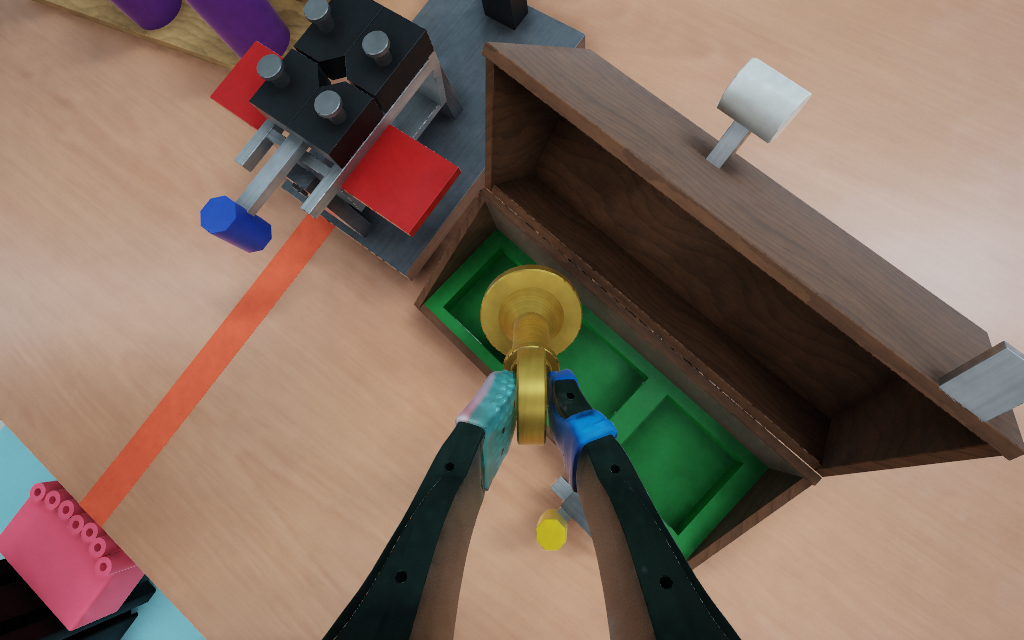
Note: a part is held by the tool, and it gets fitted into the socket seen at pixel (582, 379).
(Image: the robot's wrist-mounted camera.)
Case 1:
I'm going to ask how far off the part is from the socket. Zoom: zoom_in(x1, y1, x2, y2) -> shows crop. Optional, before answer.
zoom_in(310, 90, 820, 600)
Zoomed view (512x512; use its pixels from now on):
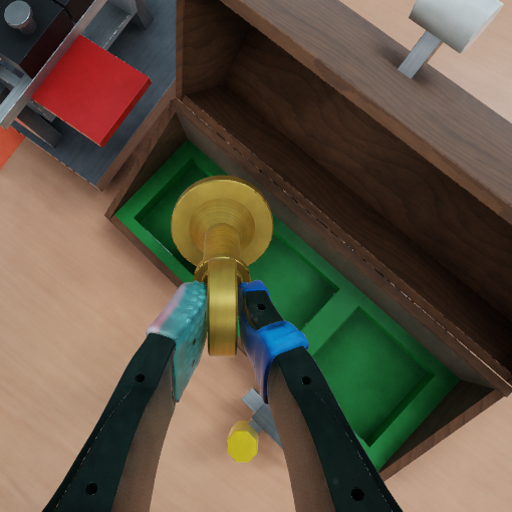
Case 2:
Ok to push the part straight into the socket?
No. Swing the part's back end 4 degrees left and 37 degrees up in the image, pivoting on its lower end. Move the part 20.2 mm right and 24.2 mm down in the image. Then push it straight in.
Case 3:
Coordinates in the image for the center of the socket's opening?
[273, 290]
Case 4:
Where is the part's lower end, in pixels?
[221, 222]
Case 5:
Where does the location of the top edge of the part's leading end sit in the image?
[221, 174]
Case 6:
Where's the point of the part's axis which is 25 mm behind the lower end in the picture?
[222, 251]
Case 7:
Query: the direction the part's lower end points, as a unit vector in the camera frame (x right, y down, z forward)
[0.03, -0.43, 0.90]
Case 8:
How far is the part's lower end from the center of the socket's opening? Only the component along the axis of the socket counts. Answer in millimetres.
Hard to tell from nearly end-on: about 27 to 51 mm. A look from the side would settle it.
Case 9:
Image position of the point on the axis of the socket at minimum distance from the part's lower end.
[274, 282]
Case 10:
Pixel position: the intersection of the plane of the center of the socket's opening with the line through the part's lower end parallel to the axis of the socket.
[230, 240]
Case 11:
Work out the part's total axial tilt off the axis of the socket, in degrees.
37
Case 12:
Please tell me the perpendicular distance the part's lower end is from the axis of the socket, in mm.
31.5
